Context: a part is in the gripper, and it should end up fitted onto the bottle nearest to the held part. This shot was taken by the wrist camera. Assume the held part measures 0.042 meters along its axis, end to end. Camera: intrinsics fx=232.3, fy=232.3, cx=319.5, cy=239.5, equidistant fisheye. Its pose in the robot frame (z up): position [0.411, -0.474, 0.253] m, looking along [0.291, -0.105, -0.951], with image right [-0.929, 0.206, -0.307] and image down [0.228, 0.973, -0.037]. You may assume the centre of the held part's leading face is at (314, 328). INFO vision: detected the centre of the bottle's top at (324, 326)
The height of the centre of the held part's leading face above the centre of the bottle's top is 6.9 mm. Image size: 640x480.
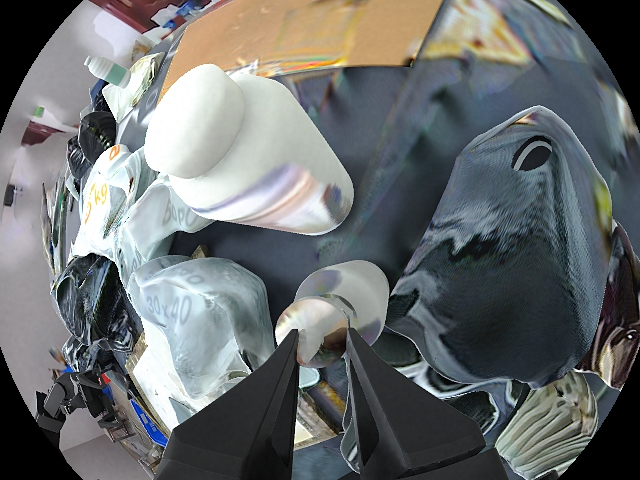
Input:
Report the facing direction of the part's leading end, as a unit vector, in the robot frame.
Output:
[0.22, -0.02, -0.97]
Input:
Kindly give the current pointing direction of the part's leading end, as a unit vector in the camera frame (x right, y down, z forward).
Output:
[0.09, 0.07, 0.99]
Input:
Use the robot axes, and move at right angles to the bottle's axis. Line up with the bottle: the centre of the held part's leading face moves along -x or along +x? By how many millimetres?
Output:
-x, 3.6 mm
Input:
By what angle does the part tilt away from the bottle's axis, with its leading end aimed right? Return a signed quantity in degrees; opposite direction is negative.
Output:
-13
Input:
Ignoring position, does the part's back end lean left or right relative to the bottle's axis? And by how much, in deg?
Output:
right, 13°
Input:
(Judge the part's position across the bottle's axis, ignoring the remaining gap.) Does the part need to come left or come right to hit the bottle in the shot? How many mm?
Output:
Right, 3.9 mm
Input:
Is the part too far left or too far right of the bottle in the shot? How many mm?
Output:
Left, 3.9 mm
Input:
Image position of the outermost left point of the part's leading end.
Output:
(281, 326)
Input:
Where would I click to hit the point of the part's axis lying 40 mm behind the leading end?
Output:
(303, 358)
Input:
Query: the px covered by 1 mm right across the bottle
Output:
1.7
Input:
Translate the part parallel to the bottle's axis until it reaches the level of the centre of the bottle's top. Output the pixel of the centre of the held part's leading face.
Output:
(318, 324)
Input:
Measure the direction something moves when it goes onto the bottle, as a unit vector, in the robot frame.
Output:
[0.00, 0.00, -1.00]
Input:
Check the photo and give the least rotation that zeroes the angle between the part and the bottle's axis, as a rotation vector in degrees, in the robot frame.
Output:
[1, 13, 0]
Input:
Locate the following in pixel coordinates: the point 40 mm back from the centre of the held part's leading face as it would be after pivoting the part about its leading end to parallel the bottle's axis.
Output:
(281, 358)
